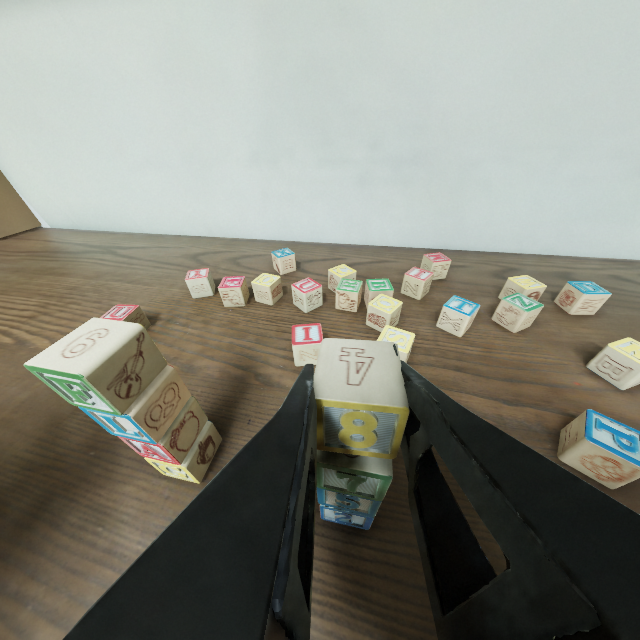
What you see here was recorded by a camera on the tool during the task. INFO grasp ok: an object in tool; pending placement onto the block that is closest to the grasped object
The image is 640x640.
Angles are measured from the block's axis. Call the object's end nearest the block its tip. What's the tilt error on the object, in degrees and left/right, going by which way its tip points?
2° right
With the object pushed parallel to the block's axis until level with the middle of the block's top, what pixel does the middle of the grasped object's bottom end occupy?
(354, 423)
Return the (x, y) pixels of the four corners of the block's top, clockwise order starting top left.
(327, 392), (390, 402), (392, 477), (313, 461)
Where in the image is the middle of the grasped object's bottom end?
(354, 418)
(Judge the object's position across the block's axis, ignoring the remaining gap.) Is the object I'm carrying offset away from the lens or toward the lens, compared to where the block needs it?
It's offset away from the lens.
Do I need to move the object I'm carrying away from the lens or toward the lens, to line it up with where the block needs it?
I need to move it toward the lens.
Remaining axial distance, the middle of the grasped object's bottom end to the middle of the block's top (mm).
4 mm
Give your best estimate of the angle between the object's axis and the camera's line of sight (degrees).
34
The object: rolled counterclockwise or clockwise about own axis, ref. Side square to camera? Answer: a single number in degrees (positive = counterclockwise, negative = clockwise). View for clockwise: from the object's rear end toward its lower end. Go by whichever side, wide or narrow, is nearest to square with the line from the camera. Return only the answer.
2
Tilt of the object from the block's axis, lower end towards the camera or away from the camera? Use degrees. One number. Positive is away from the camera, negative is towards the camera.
-5
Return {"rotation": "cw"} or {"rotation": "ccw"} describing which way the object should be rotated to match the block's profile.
{"rotation": "cw"}
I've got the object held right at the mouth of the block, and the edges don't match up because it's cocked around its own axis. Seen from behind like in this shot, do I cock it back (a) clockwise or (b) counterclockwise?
a
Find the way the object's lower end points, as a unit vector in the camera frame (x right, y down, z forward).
[0.04, 0.83, 0.56]
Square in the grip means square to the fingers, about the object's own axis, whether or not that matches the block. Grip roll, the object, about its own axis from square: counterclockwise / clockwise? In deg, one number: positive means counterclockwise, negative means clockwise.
-8
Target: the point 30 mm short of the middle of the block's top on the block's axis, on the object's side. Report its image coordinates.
(361, 386)
